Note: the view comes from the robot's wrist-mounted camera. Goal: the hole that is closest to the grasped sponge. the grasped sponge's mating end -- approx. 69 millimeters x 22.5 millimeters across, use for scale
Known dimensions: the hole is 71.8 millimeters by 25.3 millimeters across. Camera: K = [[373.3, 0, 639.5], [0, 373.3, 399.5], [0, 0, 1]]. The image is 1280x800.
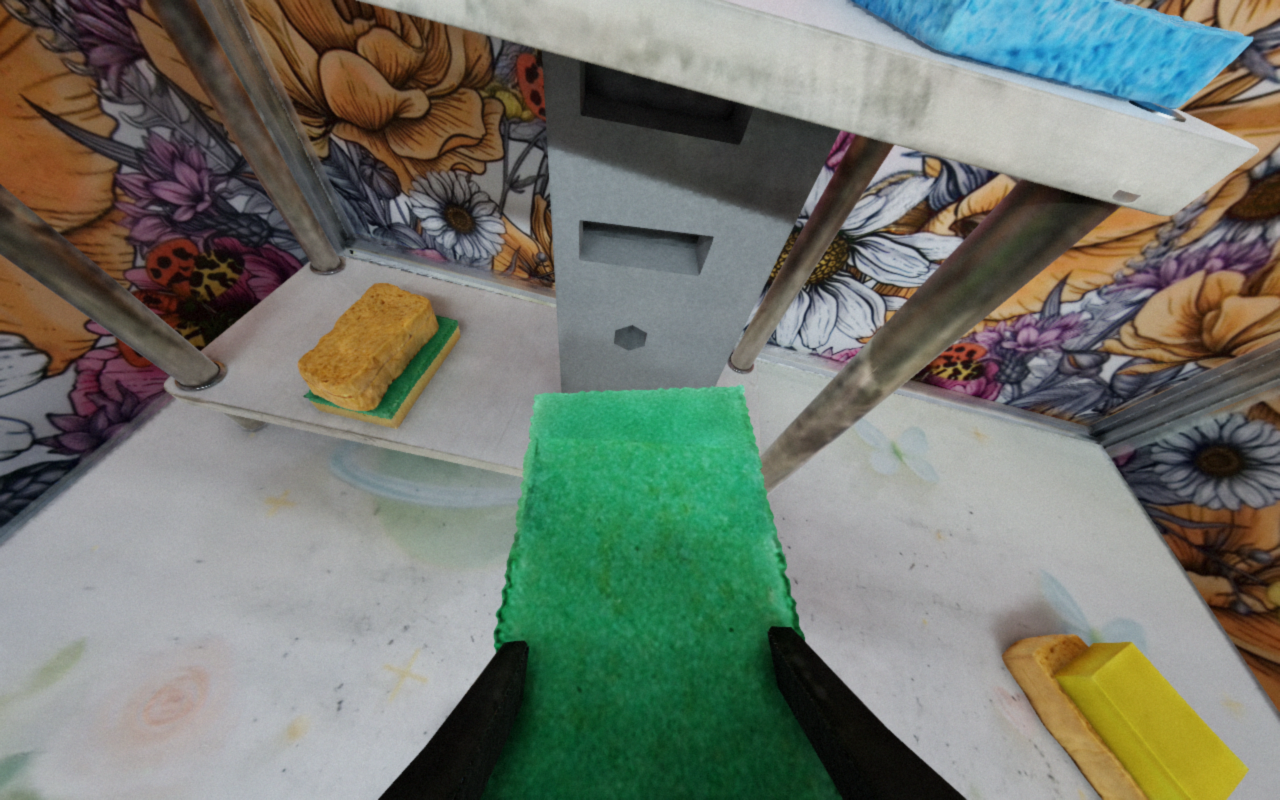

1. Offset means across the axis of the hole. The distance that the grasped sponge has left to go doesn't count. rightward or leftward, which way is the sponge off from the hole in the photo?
leftward
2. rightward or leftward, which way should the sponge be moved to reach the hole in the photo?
rightward
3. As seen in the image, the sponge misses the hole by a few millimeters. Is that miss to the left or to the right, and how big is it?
To the left, 3.9 mm
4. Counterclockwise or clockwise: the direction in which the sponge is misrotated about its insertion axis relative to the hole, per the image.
counterclockwise
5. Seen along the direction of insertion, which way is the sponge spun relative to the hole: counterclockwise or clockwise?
It's spun counterclockwise.
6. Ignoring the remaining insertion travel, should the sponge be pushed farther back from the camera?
Yes.
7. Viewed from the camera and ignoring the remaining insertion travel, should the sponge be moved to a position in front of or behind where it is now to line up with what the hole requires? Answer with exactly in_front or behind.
behind
